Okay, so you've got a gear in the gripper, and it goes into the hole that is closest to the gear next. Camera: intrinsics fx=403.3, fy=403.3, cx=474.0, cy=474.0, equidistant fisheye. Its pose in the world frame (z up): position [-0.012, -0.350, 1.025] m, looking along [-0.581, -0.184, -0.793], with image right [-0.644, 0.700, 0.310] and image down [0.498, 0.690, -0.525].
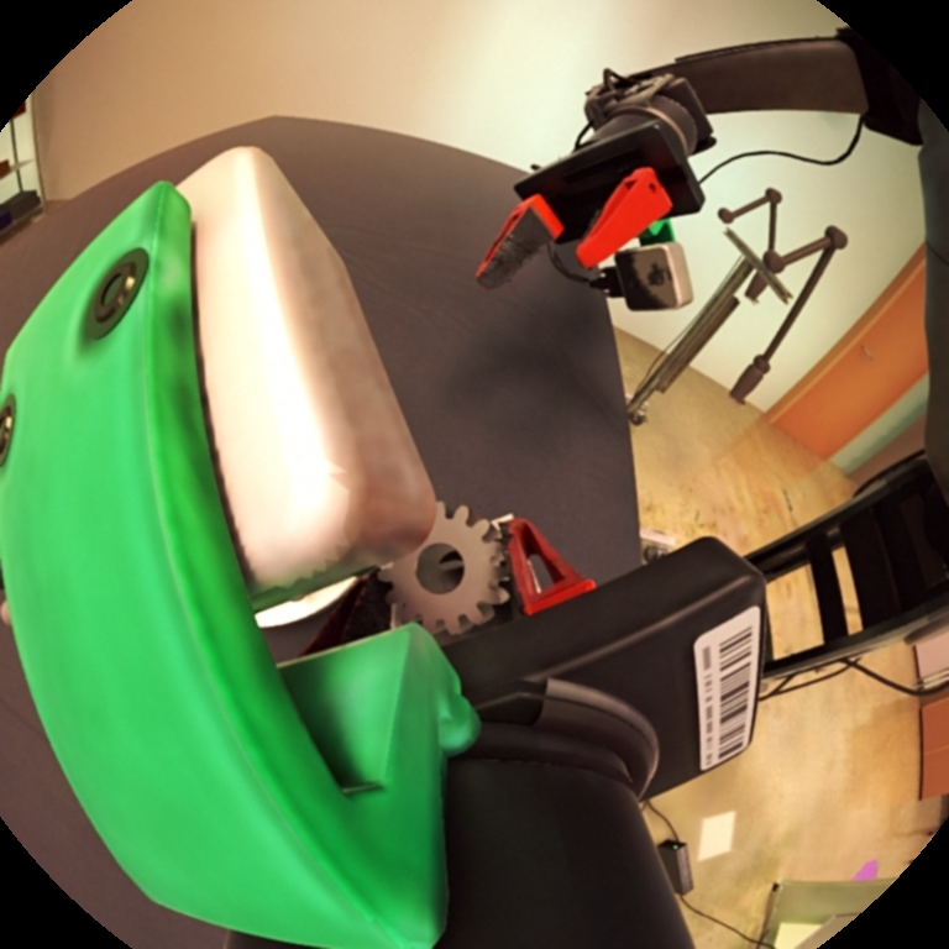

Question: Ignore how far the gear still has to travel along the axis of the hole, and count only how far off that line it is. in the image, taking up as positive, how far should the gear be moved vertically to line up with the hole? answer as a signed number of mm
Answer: -17 mm
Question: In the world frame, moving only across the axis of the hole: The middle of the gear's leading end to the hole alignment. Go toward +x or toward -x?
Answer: +x
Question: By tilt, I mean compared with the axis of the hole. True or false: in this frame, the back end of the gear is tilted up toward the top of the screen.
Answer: False
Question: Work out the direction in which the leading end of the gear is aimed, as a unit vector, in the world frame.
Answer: [-0.54, 0.13, -0.83]
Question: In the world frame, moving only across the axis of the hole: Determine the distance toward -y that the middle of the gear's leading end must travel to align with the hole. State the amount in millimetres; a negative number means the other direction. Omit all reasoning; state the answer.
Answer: -10
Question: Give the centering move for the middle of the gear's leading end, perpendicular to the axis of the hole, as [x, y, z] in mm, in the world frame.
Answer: [12.9, 10.2, -4.6]
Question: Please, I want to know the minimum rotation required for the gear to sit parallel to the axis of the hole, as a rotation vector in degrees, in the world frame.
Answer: [4, -3, -3]
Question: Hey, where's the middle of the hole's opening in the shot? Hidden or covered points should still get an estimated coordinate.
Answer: (455, 616)
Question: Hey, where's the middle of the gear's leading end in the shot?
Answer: (457, 570)
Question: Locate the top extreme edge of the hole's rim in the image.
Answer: (455, 560)
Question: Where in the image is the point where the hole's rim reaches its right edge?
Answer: (513, 616)
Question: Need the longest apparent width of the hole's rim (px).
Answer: 113 px
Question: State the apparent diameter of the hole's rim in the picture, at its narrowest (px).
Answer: 111 px
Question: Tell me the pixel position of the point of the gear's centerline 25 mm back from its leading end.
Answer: (439, 568)
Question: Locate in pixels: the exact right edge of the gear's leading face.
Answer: (515, 568)
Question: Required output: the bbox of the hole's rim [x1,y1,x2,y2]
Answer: [401, 561, 512, 673]
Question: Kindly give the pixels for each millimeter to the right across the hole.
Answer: 2.6
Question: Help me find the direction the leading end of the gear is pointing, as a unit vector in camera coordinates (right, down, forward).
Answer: [0.18, 0.26, 0.95]
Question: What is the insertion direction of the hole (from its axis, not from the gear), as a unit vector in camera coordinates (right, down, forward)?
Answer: [0.20, 0.36, 0.91]
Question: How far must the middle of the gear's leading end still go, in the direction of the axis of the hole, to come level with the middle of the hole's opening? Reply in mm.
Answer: Can't tell exactly when looking along the axis: roughly 0 to 15 mm. A side view would settle it.
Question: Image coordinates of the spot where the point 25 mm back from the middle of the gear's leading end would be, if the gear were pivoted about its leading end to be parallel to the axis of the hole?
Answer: (438, 559)
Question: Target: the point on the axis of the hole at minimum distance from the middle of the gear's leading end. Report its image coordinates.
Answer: (450, 616)
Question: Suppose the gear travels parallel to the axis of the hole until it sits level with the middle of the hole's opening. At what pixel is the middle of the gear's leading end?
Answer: (462, 573)
